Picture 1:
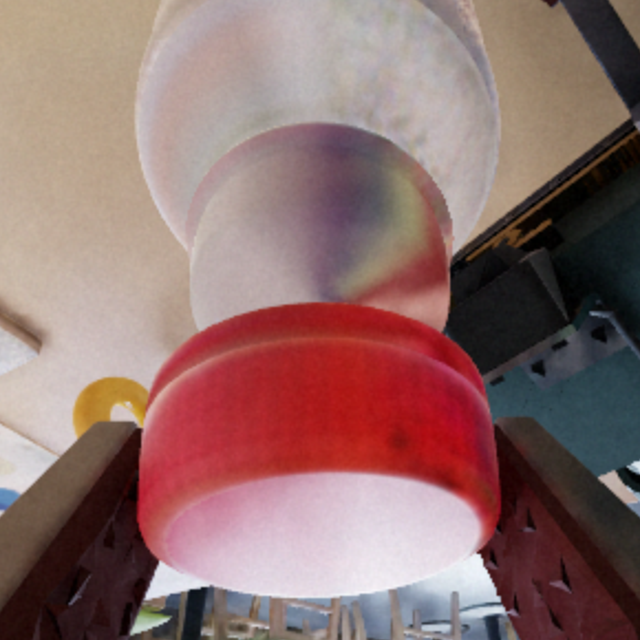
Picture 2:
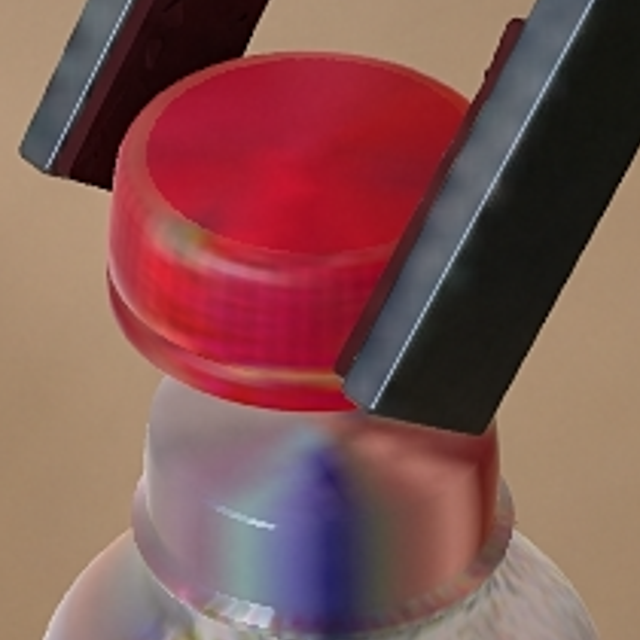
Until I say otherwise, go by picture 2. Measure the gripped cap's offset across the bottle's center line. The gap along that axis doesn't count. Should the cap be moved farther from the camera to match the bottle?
Yes

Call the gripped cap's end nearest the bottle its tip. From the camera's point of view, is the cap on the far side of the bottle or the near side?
The near side

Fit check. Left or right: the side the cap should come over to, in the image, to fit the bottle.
Right
